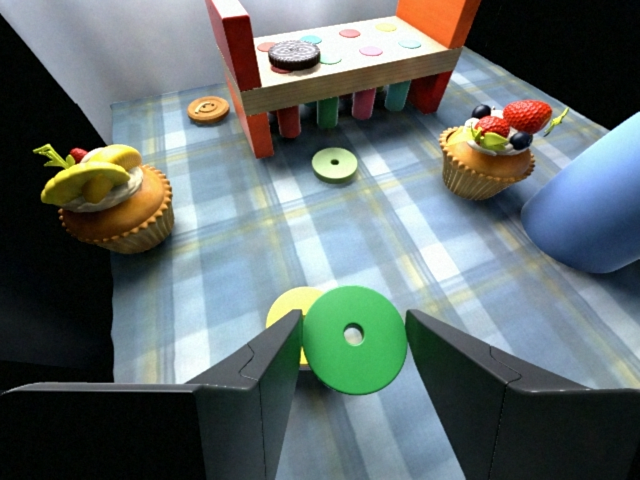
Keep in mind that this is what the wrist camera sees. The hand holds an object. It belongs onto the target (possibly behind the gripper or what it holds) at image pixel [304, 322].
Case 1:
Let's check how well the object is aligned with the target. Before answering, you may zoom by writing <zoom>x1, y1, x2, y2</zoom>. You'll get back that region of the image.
<zoom>240, 190, 530, 480</zoom>
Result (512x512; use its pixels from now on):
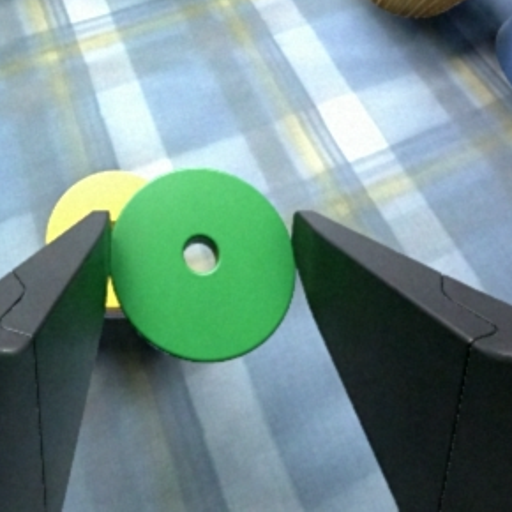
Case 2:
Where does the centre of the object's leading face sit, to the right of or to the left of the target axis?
Right
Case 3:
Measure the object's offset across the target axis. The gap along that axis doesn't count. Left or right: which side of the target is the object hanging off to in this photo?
right
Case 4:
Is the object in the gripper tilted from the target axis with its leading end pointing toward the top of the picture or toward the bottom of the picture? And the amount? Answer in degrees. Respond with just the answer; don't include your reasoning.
0°
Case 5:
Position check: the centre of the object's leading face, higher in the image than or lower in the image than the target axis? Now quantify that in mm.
Lower, 14.9 mm
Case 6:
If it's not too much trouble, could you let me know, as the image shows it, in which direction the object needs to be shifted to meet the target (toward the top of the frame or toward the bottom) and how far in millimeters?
Toward the top of the frame, 14.9 mm
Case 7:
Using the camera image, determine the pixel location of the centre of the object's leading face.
x=198, y=261
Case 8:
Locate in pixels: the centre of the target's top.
x=113, y=234
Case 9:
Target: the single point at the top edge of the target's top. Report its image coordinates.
x=116, y=170
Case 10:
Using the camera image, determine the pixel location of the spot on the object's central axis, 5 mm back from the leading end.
x=200, y=256
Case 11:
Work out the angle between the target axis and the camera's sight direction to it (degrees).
15°
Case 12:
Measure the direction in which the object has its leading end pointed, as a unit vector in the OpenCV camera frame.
[0.02, 0.54, 0.84]
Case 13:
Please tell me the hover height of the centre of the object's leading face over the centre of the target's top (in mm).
31.0 mm
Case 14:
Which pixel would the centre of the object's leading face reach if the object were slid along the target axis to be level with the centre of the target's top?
x=186, y=284
